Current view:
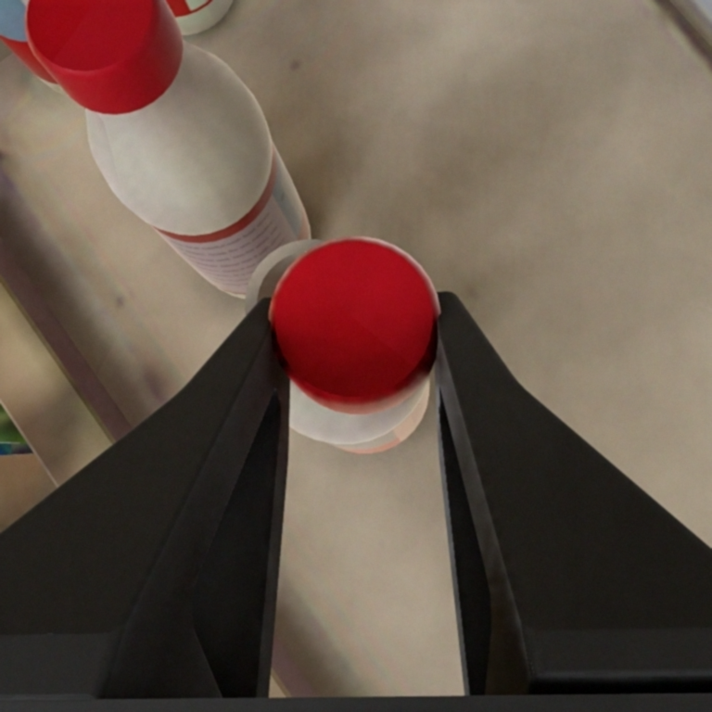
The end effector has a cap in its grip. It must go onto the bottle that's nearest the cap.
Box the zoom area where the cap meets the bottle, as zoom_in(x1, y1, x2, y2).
zoom_in(220, 110, 570, 460)
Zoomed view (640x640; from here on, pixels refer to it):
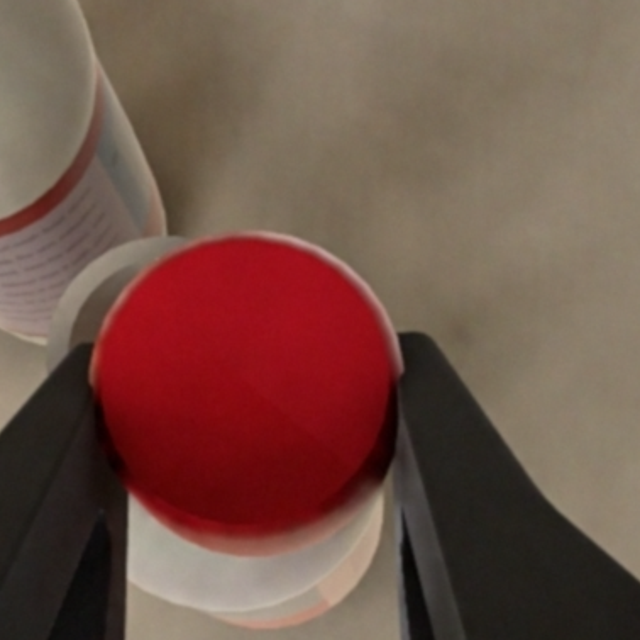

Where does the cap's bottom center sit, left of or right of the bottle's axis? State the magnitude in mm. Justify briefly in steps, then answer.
Bottom at (254, 411), bottle at (163, 351)
Gap along the axis ≈ 3.2 mm
Pushed straight on, it lands at (257, 417)
Its miss has a component of 94.5 px right
Scale that way ≈ 11.26 px/mm
Offset = 94.5 / 11.26 = 8.4 mm
So: Right, 8.4 mm

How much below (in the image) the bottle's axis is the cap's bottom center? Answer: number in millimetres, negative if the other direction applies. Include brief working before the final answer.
Bottom at (254, 411), bottle at (163, 351)
Gap along the axis ≈ 3.2 mm
Pushed straight on, it lands at (257, 417)
Its miss has a component of 66.8 px down in the image
Scale that way ≈ 11.15 px/mm
Offset = 66.8 / 11.15 = 6.0 mm
So: 6.0

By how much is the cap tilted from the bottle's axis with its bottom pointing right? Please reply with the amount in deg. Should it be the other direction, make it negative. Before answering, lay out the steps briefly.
Bottom at (254, 411)
10 mm back along its center line: (247, 390)
If it were straight, that would be at (245, 389)
The difference has a component of 2.1 px right
At about 12.54 px/mm, that's 2.1 / 12.54 = 0.2 mm
Its back end leans asin(0.2 / 10) = 1° that way, so its bottom points left
So: -1
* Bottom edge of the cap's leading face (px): (255, 558)
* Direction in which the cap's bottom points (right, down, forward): [0.06, 0.14, 0.99]
